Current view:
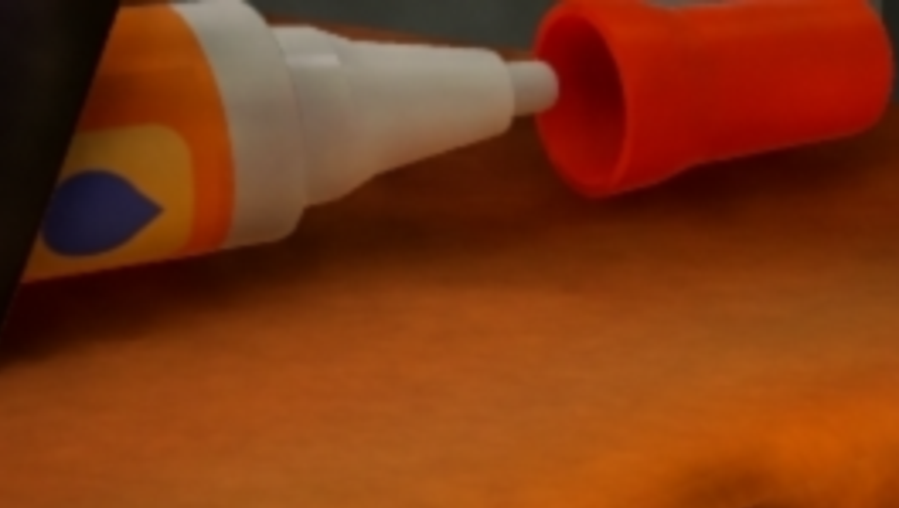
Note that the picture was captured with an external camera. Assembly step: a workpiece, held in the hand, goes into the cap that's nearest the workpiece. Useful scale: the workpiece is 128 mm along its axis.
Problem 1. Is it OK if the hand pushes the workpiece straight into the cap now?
Yes. It's lined up and straight, so push it straight in.
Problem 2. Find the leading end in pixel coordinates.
(551, 84)
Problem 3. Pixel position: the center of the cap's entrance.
(580, 101)
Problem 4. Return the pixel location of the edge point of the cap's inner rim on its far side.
(538, 106)
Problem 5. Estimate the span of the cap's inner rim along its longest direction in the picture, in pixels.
171
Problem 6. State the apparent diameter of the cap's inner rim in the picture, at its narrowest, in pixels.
85
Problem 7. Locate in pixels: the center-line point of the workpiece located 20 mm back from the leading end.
(308, 115)
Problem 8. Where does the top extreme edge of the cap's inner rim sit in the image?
(566, 15)
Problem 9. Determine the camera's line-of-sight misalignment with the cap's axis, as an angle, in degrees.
59
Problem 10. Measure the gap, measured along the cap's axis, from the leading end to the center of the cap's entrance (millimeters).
2.5
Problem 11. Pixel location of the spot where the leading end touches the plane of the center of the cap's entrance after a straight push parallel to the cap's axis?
(579, 80)
